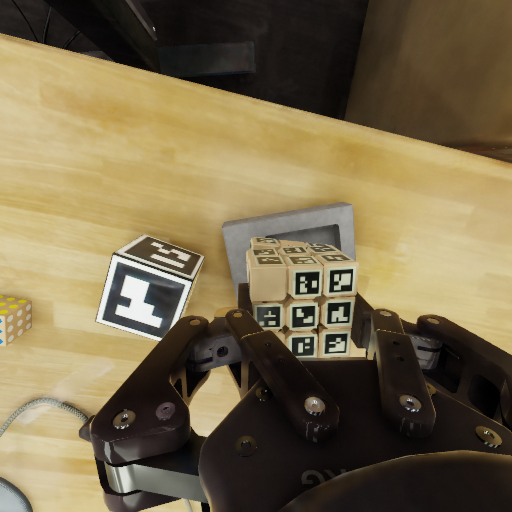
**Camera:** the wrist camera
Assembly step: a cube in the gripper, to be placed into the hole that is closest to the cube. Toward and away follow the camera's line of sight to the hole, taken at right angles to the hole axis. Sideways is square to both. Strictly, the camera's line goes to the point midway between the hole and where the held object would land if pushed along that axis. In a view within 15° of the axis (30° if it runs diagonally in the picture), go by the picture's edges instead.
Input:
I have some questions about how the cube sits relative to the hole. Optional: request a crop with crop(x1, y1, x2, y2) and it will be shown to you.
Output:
crop(120, 160, 360, 400)
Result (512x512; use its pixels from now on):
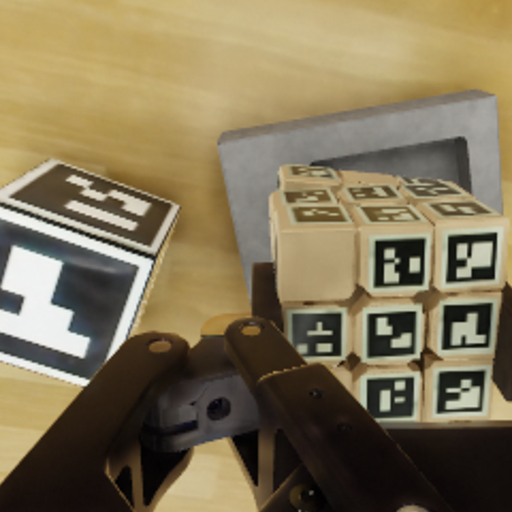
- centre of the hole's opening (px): (396, 224)
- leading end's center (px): (353, 250)
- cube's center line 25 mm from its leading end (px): (366, 281)
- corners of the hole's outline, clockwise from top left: (307, 162), (468, 135), (478, 280), (329, 305)
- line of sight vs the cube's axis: 23°
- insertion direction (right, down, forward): [-0.04, -0.30, 0.95]
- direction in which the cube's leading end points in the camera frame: [-0.04, -0.29, 0.96]
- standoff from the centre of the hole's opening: 26 mm
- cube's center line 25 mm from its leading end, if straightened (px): (365, 282)
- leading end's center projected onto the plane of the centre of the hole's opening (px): (344, 225)
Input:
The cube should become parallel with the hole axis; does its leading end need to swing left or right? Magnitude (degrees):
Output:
right, 1°
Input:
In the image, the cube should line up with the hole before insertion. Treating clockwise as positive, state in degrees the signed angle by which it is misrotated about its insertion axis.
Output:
+15°
